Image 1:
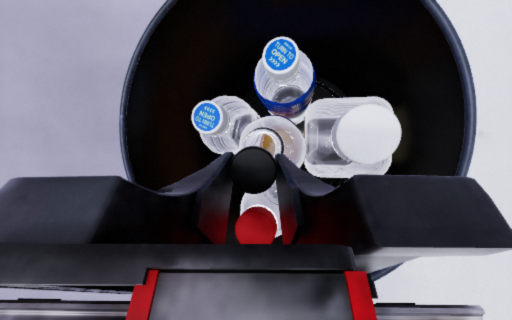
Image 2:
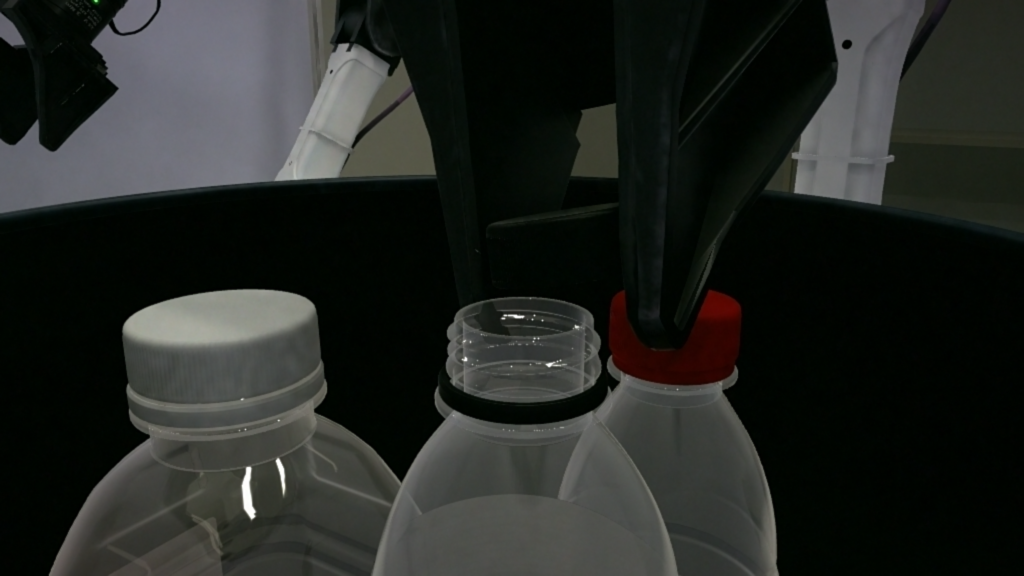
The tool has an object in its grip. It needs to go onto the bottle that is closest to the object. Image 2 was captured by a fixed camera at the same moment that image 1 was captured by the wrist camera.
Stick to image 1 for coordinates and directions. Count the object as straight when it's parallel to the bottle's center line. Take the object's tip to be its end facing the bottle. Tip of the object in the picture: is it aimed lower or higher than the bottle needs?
higher

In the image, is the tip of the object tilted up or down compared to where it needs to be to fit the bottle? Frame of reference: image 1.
up

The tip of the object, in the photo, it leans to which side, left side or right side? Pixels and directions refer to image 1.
left

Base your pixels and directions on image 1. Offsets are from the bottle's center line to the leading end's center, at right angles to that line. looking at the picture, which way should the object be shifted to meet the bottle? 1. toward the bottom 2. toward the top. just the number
2

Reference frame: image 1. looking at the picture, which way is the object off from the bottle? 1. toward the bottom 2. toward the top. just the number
1

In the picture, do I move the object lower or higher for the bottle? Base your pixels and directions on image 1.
Move it higher in the picture.

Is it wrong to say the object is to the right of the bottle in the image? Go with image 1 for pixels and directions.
Yes

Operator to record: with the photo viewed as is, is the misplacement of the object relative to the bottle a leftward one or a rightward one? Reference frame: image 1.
Leftward

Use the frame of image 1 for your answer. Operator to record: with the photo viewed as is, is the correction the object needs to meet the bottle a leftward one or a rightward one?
Rightward
